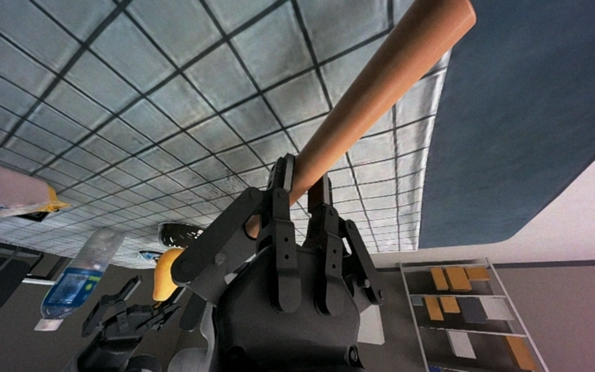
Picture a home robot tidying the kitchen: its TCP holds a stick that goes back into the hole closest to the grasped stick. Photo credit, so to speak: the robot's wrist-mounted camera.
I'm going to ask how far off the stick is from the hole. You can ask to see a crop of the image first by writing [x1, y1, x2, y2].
[200, 170, 300, 270]
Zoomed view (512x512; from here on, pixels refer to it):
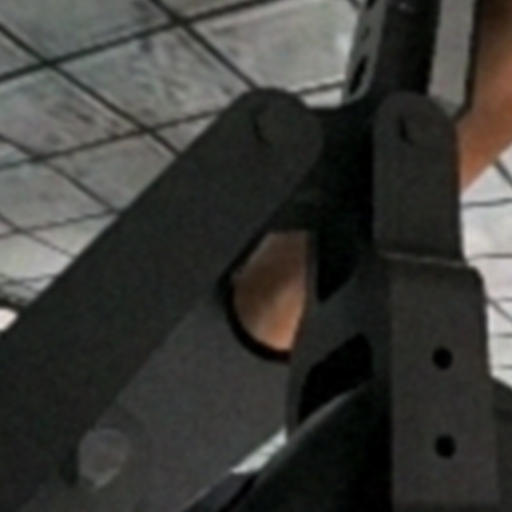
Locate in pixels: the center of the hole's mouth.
(282, 305)
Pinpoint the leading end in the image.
(283, 300)
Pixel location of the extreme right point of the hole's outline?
(336, 314)
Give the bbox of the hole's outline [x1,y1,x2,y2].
[224, 249, 336, 363]
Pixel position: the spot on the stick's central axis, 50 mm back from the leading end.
(362, 211)
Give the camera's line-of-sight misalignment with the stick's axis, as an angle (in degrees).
30 degrees
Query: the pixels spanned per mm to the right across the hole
3.8
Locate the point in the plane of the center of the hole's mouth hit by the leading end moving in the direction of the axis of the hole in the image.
(279, 303)
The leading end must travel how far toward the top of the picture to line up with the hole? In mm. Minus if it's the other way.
-0.2
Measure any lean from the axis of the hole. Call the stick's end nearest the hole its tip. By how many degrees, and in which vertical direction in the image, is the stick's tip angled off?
5° down
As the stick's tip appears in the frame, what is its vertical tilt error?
Tip tilted down
